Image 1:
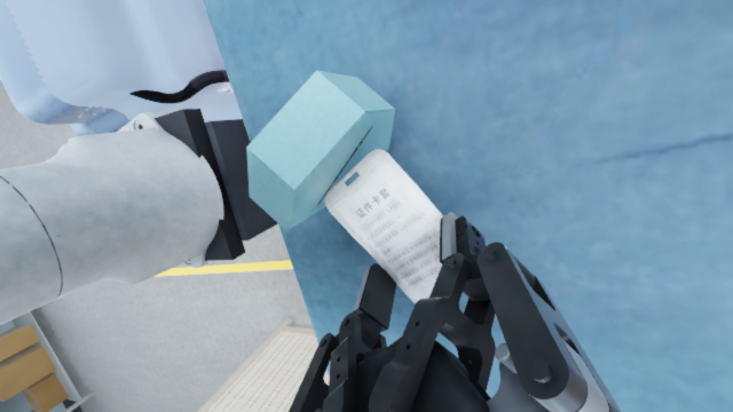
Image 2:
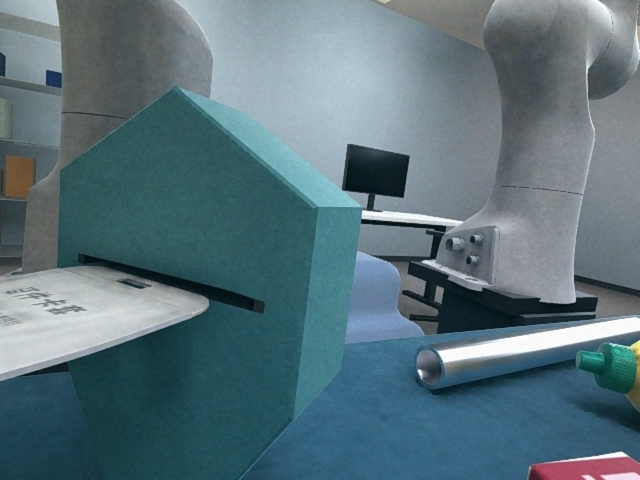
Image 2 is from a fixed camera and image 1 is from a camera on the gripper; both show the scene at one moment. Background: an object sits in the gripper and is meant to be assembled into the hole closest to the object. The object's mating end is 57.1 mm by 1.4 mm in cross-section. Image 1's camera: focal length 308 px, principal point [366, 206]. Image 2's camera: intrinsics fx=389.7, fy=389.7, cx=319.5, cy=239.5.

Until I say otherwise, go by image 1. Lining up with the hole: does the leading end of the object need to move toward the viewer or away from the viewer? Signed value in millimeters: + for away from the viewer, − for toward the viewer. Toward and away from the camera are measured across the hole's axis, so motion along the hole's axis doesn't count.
0.2
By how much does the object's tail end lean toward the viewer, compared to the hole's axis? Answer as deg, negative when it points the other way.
-8
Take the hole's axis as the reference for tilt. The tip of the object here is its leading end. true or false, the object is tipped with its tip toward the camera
true
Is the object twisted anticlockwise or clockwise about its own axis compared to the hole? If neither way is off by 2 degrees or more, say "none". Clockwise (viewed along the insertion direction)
Anticlockwise
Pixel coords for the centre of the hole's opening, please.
[342, 169]
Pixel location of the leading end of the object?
[346, 173]
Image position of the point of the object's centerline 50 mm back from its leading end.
[402, 234]
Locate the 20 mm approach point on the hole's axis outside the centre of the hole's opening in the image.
[366, 191]
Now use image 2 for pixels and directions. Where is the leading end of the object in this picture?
[148, 280]
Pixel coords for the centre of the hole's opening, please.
[159, 278]
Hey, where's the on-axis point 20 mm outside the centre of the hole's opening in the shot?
[87, 294]
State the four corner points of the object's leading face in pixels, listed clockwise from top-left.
[99, 265], [212, 297], [212, 301], [99, 268]
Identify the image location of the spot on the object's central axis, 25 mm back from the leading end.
[34, 307]
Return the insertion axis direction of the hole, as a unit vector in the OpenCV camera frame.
[0.41, -0.07, 0.91]
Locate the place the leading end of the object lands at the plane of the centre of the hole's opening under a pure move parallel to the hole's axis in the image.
[160, 278]
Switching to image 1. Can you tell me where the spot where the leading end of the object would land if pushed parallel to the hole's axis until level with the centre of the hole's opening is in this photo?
[342, 169]
